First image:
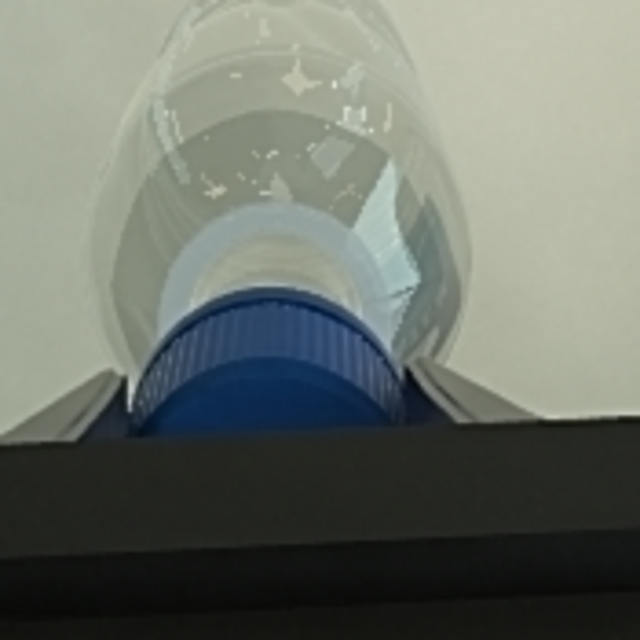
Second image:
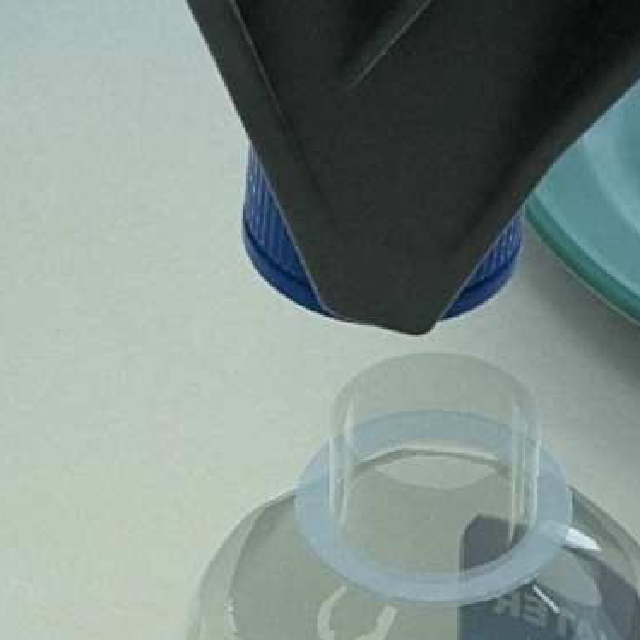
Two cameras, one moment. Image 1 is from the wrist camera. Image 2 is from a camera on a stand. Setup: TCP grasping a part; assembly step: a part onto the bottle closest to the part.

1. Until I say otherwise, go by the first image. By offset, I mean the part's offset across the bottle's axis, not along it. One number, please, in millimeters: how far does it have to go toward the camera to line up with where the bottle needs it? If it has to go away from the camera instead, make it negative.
-6.2 mm

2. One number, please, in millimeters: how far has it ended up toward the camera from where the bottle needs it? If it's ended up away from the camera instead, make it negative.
+6.2 mm

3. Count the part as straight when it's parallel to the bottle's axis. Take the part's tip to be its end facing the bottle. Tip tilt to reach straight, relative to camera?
4° away from the camera.

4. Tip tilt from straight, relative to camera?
4° toward the camera.

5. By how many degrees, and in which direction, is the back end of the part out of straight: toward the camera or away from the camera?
4°, away from the camera
